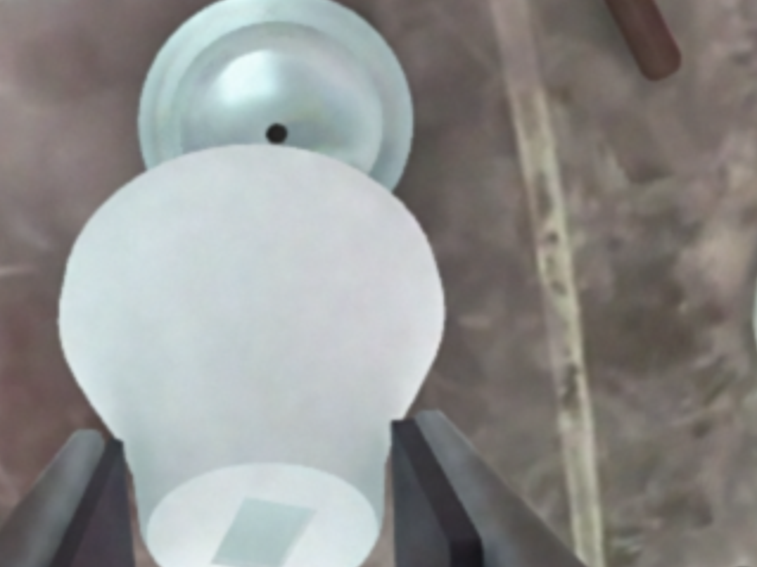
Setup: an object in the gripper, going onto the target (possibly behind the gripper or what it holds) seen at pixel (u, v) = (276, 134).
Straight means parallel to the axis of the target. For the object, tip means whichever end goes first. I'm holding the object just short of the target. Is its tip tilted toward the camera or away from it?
Toward the camera.
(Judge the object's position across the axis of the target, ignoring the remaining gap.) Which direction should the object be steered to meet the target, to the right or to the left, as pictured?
It should be steered to the right.
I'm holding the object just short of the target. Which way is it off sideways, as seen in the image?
Left.
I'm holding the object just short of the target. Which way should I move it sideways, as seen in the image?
Right.
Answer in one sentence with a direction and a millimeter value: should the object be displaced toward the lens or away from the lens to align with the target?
It should be displaced 18 mm toward the lens.
